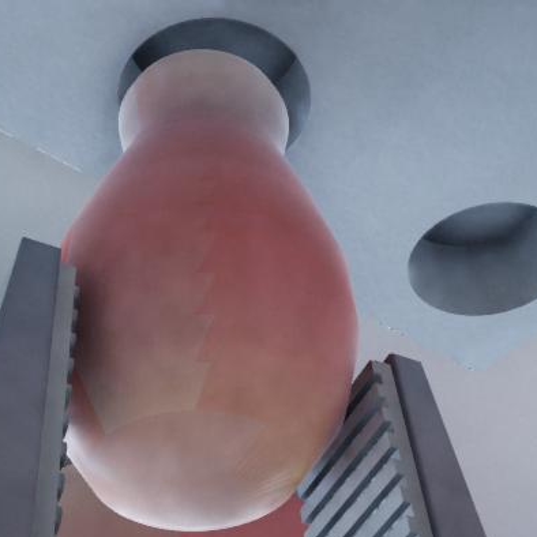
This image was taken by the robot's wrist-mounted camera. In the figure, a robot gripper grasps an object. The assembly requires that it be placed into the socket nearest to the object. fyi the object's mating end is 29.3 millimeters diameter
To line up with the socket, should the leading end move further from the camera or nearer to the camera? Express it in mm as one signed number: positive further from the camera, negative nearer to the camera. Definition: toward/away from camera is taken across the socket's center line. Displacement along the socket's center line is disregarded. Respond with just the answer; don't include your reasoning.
0

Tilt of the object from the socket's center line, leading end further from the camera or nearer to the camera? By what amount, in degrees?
1.4 deg further

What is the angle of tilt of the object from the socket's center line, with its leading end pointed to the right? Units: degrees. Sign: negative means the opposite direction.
0.6

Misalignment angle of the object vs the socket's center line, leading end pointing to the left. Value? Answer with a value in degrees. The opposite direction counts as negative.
-0.6

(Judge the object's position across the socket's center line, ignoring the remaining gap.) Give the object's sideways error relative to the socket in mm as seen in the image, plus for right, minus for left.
-2 mm

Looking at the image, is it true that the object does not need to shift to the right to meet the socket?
No
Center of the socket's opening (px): (214, 101)
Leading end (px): (204, 117)
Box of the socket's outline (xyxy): [117, 17, 310, 174]
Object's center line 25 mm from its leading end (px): (202, 218)
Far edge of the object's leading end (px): (204, 180)
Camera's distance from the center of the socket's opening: 17.8 cm
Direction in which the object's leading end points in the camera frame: [-0.02, -0.74, 0.67]
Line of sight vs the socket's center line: 37.0 deg
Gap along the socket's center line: 4 mm
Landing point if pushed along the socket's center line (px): (204, 101)
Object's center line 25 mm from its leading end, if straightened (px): (203, 221)
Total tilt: 1.5 deg
